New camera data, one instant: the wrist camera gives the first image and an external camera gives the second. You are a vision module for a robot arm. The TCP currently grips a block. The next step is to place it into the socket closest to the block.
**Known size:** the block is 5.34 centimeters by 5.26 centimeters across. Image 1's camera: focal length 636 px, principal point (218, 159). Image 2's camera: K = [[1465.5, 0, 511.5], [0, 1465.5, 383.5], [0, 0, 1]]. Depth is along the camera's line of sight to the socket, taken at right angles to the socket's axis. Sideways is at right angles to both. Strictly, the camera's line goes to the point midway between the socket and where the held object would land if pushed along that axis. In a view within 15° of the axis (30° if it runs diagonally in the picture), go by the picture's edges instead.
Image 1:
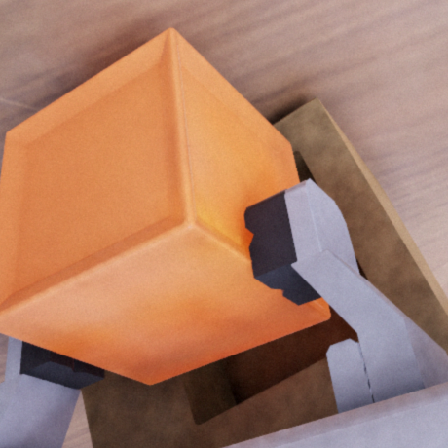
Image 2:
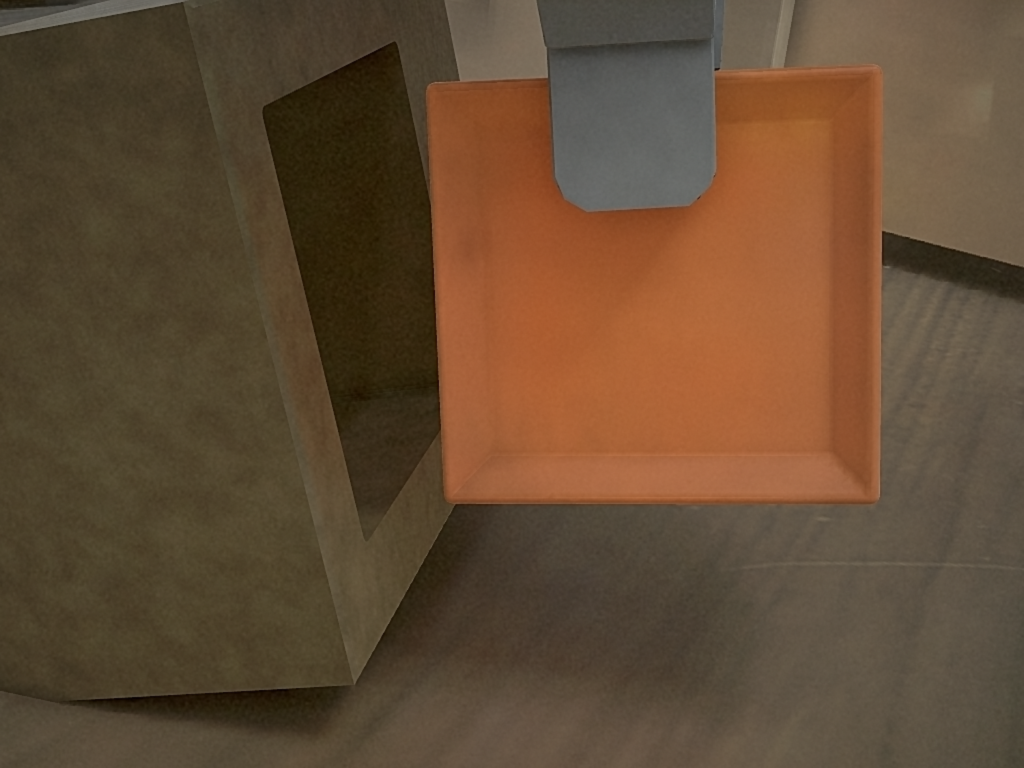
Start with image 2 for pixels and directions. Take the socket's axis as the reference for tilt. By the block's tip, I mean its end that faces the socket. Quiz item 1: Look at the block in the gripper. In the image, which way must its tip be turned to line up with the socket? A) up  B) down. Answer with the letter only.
B

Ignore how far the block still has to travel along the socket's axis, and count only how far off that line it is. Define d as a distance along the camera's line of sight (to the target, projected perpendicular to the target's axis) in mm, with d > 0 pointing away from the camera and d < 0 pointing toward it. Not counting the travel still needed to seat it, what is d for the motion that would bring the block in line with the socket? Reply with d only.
-1.6

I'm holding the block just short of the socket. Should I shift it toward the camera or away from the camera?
I should shift it toward the camera.

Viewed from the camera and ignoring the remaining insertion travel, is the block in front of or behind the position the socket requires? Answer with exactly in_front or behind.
behind

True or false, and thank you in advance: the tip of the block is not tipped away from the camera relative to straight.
True

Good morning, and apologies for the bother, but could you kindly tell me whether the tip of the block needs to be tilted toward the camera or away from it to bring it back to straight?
Away

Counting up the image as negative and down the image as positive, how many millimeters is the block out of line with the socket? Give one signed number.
+2.4 mm

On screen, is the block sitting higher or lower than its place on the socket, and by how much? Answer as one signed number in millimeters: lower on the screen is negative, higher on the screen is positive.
-2.4 mm

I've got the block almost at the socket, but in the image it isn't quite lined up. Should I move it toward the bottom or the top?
top
